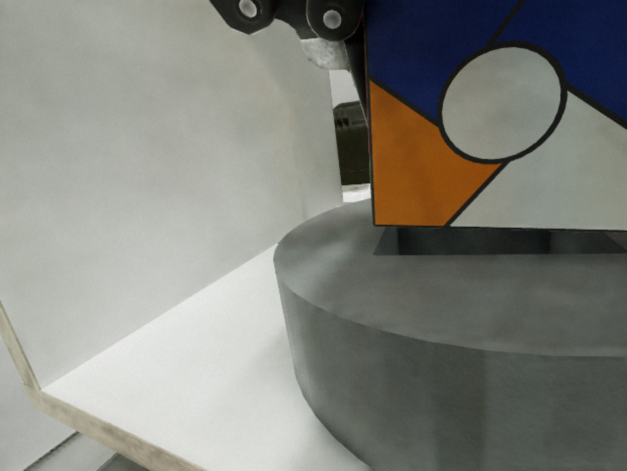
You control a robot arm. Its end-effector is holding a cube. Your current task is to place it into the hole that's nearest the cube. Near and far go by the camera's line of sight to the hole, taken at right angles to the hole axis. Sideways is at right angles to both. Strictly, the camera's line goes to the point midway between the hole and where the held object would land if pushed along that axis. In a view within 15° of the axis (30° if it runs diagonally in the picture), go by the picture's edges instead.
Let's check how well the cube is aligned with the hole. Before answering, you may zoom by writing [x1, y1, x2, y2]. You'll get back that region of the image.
[247, 0, 627, 380]
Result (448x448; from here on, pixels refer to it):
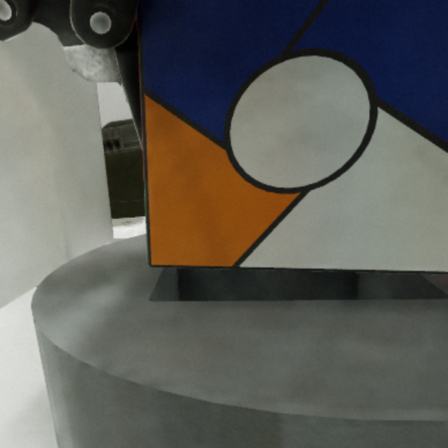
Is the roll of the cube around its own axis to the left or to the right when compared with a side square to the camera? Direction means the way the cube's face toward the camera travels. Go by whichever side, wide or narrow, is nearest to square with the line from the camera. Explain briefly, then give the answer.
Across its bottom, its midline runs from (166, 235) to (403, 234)
Square to the camera, that would run from (167, 233) to (406, 237)
So it's rolled about 5° to the right
Answer: Right
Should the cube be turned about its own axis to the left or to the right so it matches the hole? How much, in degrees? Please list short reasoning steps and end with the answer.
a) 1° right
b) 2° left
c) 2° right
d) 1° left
Across its bottom, its midline runs from (166, 235) to (403, 234)
Matched to the hole, that would run from (165, 236) to (402, 234)
So it's rolled about 2° to the left
Answer: c
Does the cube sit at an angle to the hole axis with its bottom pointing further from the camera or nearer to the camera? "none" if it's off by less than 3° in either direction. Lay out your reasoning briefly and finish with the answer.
If it were straight, the cube would be seen about 77° from end-on
It's seen about 75° from end-on
Its top leans 77 - 75 = 2° nearer to the camera, so its bottom points further from the camera
Answer: none
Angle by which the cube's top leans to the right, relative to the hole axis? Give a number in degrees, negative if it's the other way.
4
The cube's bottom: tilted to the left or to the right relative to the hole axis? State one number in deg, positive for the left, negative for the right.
4
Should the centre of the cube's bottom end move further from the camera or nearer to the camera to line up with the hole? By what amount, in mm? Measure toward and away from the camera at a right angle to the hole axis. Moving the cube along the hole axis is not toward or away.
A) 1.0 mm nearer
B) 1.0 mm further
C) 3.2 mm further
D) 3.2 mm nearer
C
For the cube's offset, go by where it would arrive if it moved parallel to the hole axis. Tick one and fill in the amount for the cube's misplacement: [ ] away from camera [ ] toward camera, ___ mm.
Toward camera, 3.2 mm
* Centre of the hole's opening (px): (268, 261)
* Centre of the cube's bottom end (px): (273, 235)
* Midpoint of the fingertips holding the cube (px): (275, 135)
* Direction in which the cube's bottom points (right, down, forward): [0.10, 0.93, 0.34]
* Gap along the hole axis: 8.4 mm
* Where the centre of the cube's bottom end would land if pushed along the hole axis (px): (273, 265)
